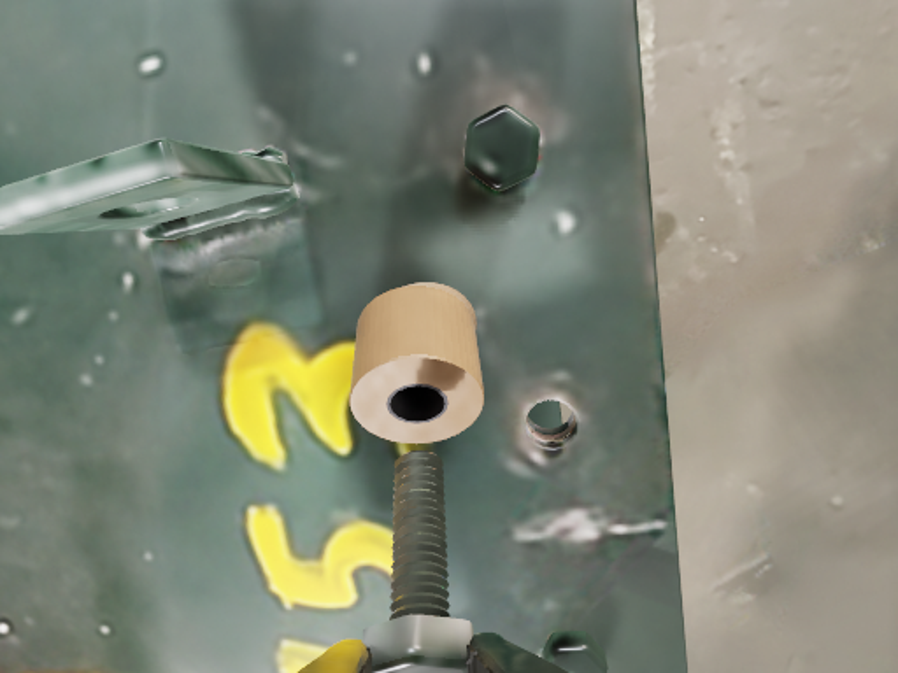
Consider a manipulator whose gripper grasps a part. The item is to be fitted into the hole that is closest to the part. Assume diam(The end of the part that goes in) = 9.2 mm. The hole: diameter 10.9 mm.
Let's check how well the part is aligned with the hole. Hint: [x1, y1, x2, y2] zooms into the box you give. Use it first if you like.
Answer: [180, 293, 560, 673]
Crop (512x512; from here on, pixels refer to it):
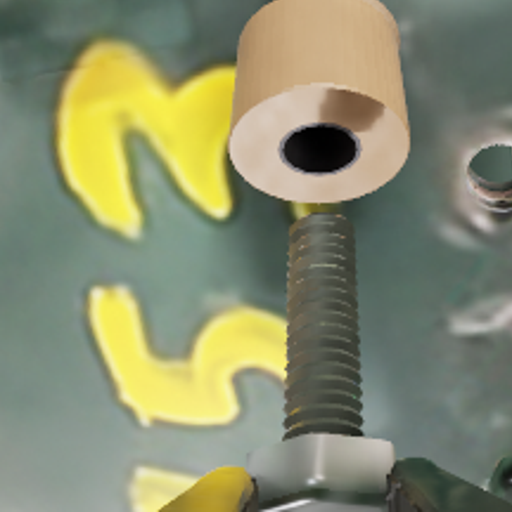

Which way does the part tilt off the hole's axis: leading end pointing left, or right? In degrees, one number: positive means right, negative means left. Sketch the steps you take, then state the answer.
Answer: Leading end at [321, 227]
30 mm back along its center line: [323, 460]
If it were straight, that would be at [326, 459]
The difference has a component of 2.4 px left
At about 9.07 px/mm, that's 2.4 / 9.07 = 0.3 mm
Its back end leans asin(0.3 / 30) = 1° that way, so its leading end points right
So: 1

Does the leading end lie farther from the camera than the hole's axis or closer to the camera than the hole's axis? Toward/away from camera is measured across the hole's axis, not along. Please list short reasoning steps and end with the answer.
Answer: Leading end at [321, 227], hole at [320, 150]
Gap along the axis ≈ 11.5 mm
Pushed straight in, it lands at [320, 163]
Its miss has a component of 13.4 px farther from the camera
Scale that way ≈ 4.2 px/mm
Offset = 13.4 / 4.2 = 3.2 mm
So: farther

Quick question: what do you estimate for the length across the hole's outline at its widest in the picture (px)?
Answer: 74

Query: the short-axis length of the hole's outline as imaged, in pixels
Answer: 48

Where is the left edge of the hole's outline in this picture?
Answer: [282, 151]

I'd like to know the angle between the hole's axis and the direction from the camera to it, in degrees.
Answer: 50

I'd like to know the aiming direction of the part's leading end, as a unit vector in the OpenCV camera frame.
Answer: [-0.05, -0.69, 0.72]

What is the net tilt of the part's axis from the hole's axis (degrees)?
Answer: 1
